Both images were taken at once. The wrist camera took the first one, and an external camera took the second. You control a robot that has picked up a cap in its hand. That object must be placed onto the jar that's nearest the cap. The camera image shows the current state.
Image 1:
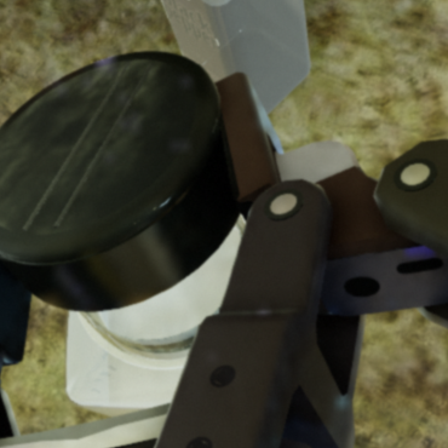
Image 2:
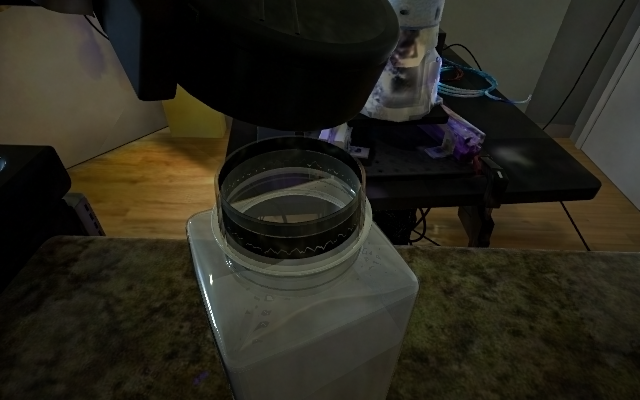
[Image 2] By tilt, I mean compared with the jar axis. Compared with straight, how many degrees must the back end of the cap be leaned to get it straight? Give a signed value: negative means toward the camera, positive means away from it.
+14°

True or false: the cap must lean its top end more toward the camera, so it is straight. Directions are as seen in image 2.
False

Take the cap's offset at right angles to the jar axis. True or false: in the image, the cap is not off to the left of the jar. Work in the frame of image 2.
False

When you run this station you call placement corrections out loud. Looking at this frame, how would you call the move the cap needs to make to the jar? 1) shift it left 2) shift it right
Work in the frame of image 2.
2

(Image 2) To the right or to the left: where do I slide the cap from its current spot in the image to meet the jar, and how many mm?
To the right, 4 mm

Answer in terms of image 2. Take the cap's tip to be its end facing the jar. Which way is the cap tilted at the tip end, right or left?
Left

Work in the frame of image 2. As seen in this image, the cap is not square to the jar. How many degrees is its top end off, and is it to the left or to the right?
17 degrees, to the right
